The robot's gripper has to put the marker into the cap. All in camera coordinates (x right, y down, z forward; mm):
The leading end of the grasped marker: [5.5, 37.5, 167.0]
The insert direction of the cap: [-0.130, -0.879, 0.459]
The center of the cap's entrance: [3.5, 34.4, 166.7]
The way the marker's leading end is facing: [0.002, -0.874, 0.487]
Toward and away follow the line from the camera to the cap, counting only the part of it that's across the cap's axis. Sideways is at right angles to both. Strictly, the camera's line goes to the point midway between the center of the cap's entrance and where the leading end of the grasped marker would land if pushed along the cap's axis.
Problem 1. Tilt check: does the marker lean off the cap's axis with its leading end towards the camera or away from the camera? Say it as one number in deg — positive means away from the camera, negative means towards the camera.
2.0
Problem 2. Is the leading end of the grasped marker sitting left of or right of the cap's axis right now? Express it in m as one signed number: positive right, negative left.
0.0015
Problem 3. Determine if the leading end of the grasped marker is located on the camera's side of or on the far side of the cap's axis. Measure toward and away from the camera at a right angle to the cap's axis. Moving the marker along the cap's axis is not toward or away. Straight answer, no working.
far side
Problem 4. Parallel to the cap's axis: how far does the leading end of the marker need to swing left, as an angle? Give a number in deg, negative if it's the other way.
7.4
